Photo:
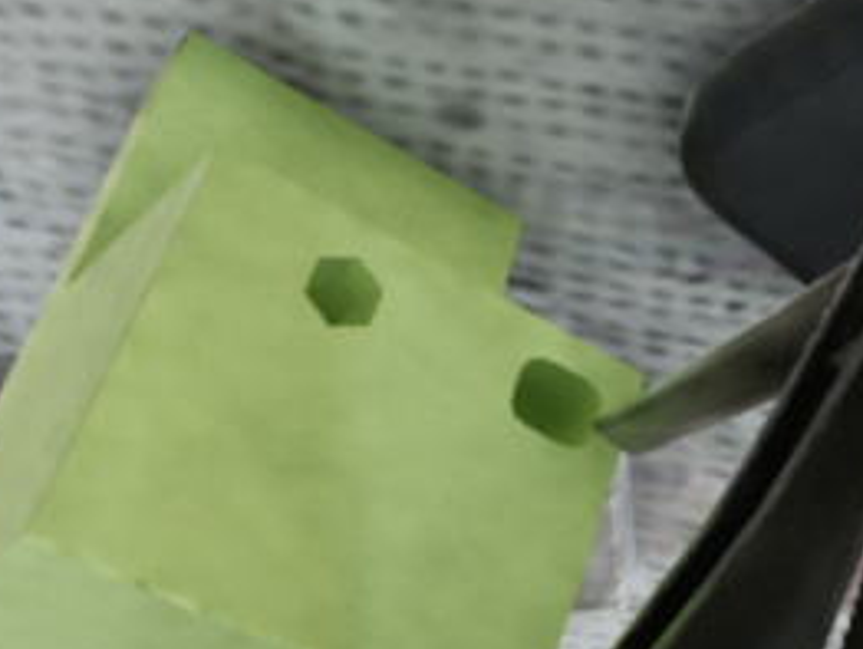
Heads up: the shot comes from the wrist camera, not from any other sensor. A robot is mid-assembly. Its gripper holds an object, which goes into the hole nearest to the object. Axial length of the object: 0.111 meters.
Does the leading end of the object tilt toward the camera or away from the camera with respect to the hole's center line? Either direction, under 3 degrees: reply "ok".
toward

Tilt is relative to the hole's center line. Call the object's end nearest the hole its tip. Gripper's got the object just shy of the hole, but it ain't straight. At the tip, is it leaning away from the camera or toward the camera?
Toward

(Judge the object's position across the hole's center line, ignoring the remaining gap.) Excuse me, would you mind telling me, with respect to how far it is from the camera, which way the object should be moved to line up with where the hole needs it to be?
Nearer the camera

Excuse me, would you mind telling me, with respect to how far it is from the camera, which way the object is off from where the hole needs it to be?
Too far from the camera

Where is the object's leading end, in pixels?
[616, 438]

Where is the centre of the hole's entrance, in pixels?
[557, 402]

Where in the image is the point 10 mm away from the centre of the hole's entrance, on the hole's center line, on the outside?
[616, 370]

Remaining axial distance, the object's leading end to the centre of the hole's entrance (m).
0.0034 m

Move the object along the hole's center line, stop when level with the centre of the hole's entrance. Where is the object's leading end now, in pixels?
[596, 448]

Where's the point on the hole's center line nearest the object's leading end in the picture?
[577, 392]
